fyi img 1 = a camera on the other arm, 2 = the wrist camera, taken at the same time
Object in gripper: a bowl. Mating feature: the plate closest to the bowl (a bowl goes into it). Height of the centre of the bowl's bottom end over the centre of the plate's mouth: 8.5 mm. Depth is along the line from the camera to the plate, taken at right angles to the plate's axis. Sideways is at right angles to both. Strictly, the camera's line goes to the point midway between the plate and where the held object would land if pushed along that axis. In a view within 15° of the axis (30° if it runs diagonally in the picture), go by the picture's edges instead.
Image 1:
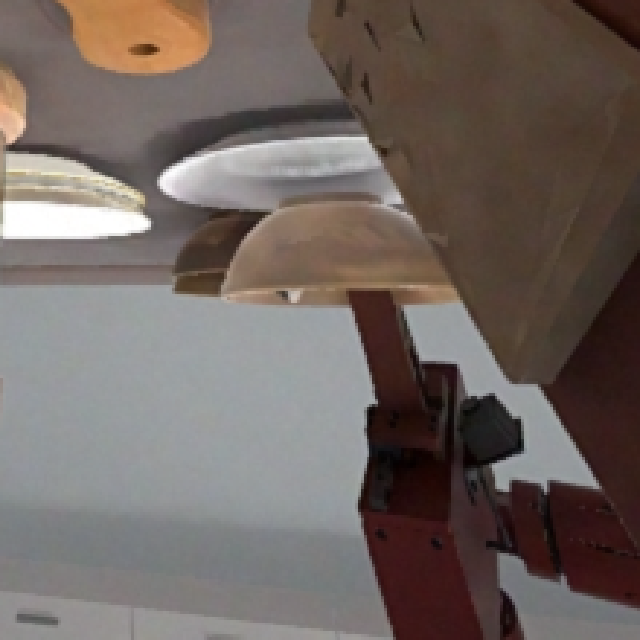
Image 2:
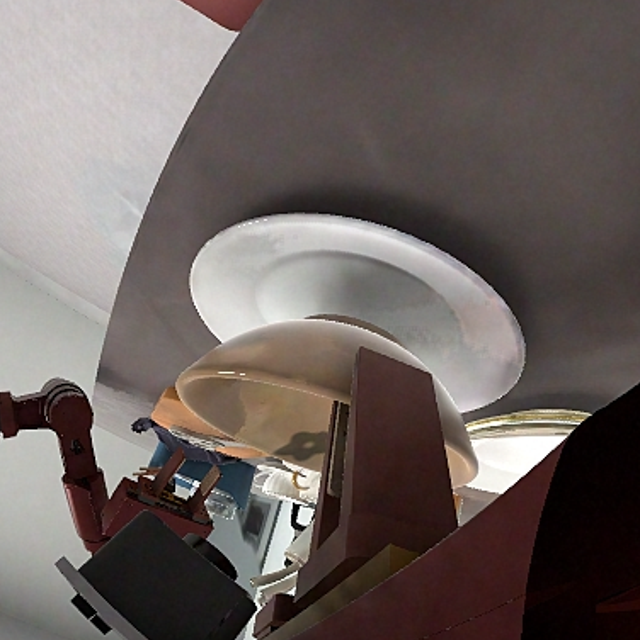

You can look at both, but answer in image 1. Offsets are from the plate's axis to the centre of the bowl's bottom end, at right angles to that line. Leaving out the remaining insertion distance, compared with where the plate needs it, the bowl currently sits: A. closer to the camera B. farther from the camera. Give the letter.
B
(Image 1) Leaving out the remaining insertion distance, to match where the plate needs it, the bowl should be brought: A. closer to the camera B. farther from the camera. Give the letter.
A
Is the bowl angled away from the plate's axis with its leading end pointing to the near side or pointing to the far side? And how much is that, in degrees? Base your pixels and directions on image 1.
0°
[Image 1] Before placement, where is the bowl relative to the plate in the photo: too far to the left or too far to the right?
It's too far to the right.
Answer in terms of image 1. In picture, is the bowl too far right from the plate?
Yes
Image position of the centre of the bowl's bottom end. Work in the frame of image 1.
[328, 202]
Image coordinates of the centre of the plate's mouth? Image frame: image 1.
[315, 182]
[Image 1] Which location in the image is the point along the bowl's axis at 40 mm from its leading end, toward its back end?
[343, 280]
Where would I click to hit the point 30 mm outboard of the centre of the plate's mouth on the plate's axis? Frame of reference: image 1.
[326, 239]
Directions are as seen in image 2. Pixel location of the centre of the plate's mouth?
[347, 348]
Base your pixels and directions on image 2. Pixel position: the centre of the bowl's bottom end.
[350, 350]
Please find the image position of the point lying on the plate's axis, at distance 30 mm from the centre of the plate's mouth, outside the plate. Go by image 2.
[331, 401]
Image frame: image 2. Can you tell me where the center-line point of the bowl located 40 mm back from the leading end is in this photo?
[326, 429]
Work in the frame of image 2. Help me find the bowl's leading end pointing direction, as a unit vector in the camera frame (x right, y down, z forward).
[0.24, -0.87, 0.42]
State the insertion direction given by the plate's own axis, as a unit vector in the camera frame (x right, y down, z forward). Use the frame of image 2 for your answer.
[0.24, -0.88, 0.42]
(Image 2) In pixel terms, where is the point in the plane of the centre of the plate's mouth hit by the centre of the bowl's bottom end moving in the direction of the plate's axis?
[355, 335]
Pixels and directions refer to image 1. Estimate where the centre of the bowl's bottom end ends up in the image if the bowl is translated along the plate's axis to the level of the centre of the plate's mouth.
[325, 186]
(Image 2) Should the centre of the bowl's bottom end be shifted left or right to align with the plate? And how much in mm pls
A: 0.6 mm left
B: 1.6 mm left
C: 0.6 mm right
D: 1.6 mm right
B
